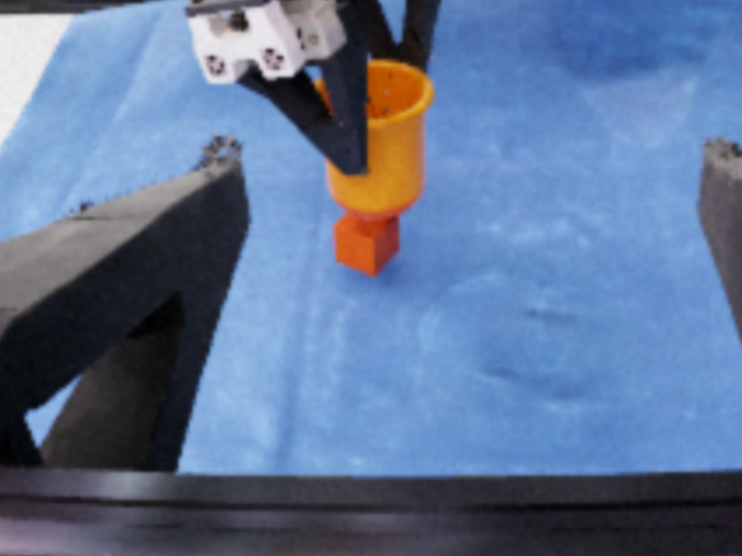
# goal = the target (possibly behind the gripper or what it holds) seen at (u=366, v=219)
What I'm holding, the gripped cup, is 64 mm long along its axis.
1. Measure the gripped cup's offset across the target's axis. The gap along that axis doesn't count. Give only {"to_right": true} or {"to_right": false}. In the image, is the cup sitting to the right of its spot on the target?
{"to_right": true}
